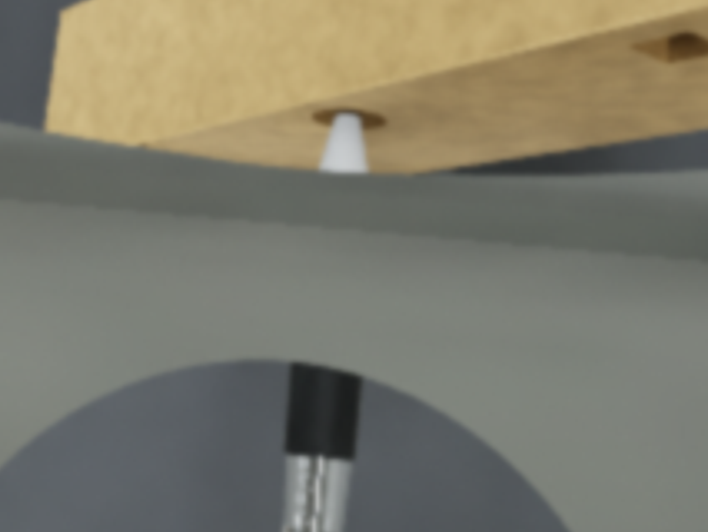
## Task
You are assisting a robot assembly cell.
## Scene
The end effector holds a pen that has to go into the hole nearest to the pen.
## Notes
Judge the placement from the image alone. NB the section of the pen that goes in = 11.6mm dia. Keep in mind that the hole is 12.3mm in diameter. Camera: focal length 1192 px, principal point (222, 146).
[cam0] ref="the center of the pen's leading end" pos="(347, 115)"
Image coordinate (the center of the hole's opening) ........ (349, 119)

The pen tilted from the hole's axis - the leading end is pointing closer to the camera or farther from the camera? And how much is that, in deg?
1 degree closer
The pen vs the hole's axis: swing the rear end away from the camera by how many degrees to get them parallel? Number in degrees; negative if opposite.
-1
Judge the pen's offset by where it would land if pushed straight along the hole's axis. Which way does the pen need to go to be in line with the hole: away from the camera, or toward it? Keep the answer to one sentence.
It needs to go away from the camera.
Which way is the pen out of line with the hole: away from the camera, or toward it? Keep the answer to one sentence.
It is out of line toward the camera.
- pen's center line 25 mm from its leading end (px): (334, 271)
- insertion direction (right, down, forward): [0.10, -0.97, 0.23]
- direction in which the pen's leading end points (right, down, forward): [0.10, -0.97, 0.21]
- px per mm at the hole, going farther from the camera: 1.6
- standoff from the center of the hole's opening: 0.3 mm
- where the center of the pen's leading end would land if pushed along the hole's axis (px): (348, 113)
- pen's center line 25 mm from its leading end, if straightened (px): (335, 270)
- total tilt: 1 degree
